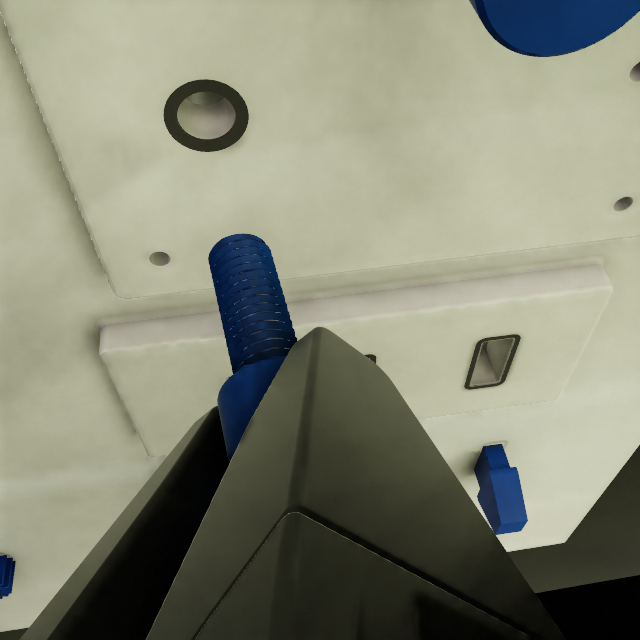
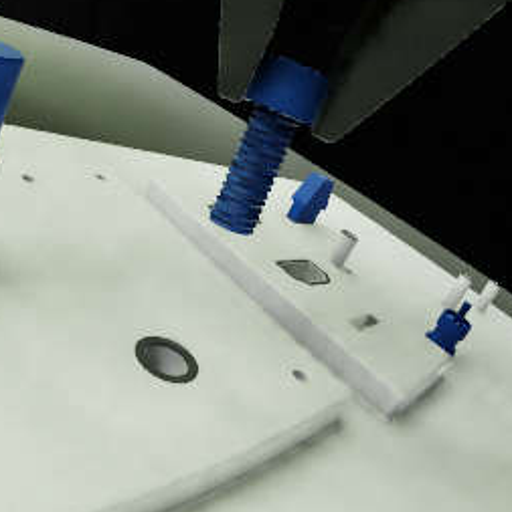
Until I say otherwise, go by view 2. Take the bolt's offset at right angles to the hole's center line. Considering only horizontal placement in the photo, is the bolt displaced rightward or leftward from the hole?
It's displaced leftward.
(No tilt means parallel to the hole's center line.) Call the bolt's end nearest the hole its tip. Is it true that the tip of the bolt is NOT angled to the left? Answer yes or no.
yes
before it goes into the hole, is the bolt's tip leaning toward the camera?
yes
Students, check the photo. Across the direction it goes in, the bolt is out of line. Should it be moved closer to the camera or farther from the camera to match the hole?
Closer
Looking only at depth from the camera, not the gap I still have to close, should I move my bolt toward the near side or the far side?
Toward the near side.
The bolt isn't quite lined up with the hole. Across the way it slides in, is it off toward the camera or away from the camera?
away
